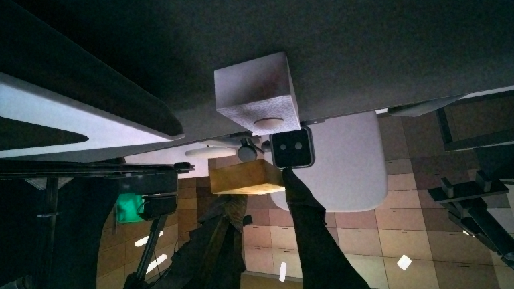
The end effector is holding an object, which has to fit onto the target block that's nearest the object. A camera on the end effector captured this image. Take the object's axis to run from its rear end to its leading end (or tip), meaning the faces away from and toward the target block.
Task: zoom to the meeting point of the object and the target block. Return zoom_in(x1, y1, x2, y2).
zoom_in(140, 60, 280, 200)
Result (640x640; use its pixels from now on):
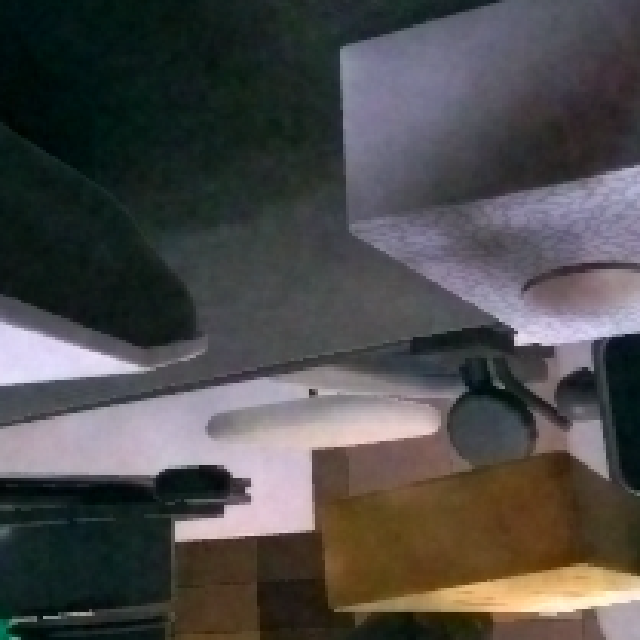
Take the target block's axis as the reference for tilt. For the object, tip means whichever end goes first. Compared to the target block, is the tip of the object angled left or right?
Left.
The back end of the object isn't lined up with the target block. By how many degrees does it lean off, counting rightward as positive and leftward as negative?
+4°
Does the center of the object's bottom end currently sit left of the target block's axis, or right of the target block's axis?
Left
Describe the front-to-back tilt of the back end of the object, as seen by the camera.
Leaning toward the camera
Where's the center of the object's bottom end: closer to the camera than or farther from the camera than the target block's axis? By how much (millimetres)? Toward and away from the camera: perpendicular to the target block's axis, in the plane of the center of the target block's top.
0.4 mm farther
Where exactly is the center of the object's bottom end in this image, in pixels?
[551, 516]
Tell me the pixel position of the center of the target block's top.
[590, 292]
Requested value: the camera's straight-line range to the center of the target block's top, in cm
11.5 cm
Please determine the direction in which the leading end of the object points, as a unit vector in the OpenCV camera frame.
[-0.15, -0.94, 0.31]
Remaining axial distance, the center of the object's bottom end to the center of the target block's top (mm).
30.0 mm
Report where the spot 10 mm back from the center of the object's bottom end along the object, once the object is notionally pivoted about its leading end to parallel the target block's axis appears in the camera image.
[558, 593]
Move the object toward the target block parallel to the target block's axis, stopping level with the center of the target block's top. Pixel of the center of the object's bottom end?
[532, 298]
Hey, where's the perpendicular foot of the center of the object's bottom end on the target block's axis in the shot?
[612, 510]
